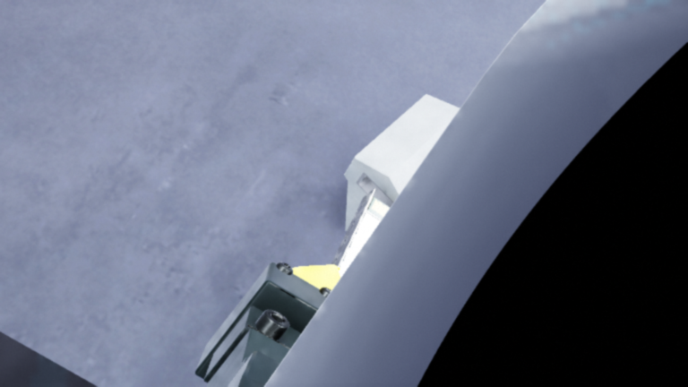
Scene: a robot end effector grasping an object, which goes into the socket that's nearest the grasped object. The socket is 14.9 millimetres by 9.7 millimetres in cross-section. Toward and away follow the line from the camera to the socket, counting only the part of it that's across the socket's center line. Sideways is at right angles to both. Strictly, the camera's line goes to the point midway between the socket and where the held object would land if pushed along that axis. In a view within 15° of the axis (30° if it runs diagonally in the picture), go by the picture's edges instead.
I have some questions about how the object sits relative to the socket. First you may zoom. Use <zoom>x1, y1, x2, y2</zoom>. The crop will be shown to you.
<zoom>320, 130, 460, 270</zoom>
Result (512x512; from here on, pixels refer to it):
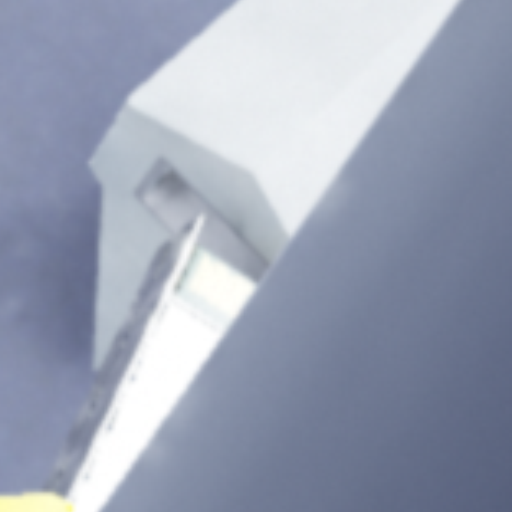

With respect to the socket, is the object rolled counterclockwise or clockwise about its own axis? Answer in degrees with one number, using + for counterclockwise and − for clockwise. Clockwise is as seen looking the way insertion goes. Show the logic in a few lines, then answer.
Across its leading end, its midline runs from (180, 223) to (296, 300)
Matched to the socket, that would run from (177, 227) to (300, 296)
So it's rolled about 8° clockwise
Answer: -8

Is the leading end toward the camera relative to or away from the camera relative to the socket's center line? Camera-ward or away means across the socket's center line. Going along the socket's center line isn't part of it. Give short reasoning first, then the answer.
Leading end at (238, 262), socket at (204, 233)
Gap along the axis ≈ 3.3 mm
Pushed straight in, it lands at (261, 240)
Its miss has a component of 35.7 px toward the camera
Scale that way ≈ 4.56 px/mm
Offset = 35.7 / 4.56 = 7.8 mm
Answer: Toward

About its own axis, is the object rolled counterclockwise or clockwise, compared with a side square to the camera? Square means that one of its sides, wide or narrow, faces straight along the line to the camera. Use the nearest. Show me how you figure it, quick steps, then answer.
Across its leading end, its midline runs from (180, 223) to (296, 300)
Square to the camera, that would run from (173, 233) to (304, 291)
So it's rolled about 17° clockwise
Answer: Clockwise

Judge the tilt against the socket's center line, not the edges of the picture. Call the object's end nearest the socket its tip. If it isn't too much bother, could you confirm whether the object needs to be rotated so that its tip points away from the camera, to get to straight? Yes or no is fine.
No

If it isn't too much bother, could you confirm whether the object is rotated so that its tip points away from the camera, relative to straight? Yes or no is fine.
Yes

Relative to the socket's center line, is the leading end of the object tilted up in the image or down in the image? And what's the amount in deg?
Up, 18 degrees

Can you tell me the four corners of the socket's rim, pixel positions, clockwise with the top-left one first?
(165, 163), (271, 269), (242, 300), (140, 198)

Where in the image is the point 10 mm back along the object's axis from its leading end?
(202, 343)

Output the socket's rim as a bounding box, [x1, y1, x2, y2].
[140, 163, 271, 300]

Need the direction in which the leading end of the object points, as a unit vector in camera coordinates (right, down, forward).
[0.38, -0.75, 0.55]

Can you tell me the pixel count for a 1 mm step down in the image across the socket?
9.9

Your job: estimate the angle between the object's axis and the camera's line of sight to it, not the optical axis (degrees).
56 degrees

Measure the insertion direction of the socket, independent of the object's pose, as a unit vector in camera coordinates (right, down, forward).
[0.68, -0.62, 0.40]

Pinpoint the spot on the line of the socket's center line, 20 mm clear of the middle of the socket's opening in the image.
(68, 360)
